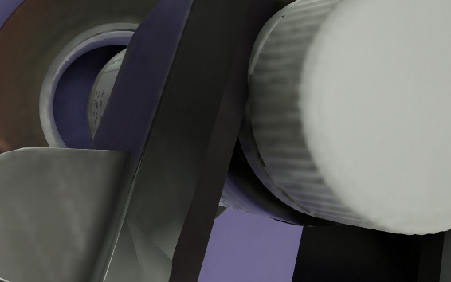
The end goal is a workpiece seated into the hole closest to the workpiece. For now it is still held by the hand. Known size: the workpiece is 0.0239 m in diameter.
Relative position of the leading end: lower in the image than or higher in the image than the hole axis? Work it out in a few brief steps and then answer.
Leading end at [153, 113], hole at [124, 105]
Gap along the axis ≈ 7.2 mm
Pushed straight in, it lands at [149, 113]
Its miss has a component of 8.1 px down in the image
Scale that way ≈ 5.67 px/mm
Offset = 8.1 / 5.67 = 1.4 mm
Answer: Lower
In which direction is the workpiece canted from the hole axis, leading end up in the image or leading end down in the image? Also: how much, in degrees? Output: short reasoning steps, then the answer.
Leading end at [153, 113]
50 mm back along its center line: [276, 108]
If it were straight, that would be at [199, 106]
The difference has a component of 1.4 px down in the image
At about 9.12 px/mm, that's 1.4 / 9.12 = 0.2 mm
Its rear end leans asin(0.2 / 50) = 0° that way
Answer: 0 deg
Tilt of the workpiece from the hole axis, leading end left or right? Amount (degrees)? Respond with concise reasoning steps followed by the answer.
Leading end at [153, 113]
50 mm back along its center line: [276, 108]
If it were straight, that would be at [199, 106]
The difference has a component of 78.9 px right
At about 9.02 px/mm, that's 78.9 / 9.02 = 8.7 mm
Its rear end leans asin(8.7 / 50) = 10° that way, so its leading end points left
Answer: 10 deg left
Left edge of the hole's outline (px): [47, 105]
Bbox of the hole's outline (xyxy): [47, 30, 199, 182]
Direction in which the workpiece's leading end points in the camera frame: [-0.24, 0.03, 0.97]
